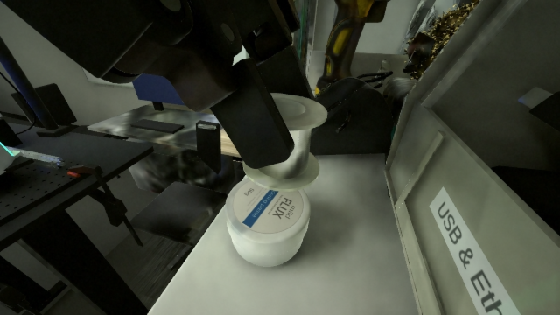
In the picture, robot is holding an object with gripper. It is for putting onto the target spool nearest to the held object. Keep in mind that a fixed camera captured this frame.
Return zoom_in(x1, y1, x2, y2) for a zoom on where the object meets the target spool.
zoom_in(130, 20, 380, 270)
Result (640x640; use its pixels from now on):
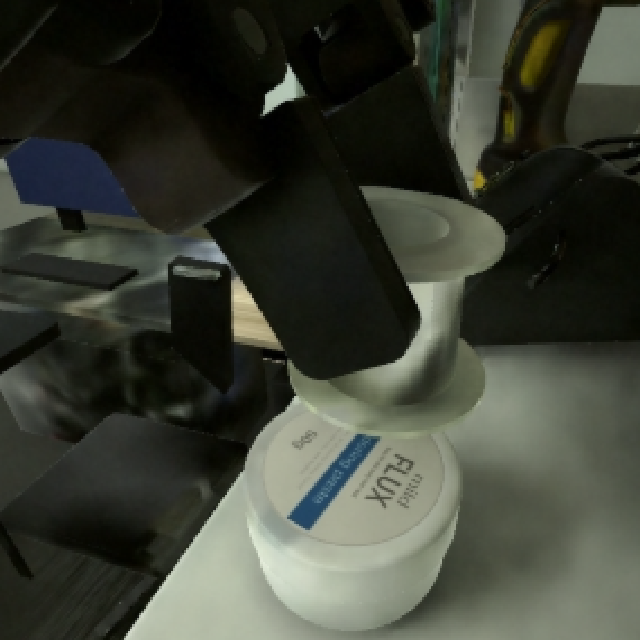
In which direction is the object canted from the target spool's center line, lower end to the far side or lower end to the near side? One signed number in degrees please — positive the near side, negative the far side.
0
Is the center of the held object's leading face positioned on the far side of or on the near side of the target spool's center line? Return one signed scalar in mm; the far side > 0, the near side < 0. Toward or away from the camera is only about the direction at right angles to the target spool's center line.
-1
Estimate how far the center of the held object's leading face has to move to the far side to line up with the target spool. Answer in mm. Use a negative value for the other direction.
1
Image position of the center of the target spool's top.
(353, 461)
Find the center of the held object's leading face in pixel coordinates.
(386, 367)
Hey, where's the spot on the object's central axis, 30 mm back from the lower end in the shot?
(393, 237)
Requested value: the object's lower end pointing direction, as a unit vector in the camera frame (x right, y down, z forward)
[-0.04, 0.83, 0.56]
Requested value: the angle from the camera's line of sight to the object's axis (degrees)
54 deg
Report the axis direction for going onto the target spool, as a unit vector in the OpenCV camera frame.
[-0.02, 0.83, 0.55]
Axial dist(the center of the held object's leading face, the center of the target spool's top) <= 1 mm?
No
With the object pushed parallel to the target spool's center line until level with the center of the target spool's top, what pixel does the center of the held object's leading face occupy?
(383, 465)
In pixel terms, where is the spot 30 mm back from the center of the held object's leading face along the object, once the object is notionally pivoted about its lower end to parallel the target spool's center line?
(390, 236)
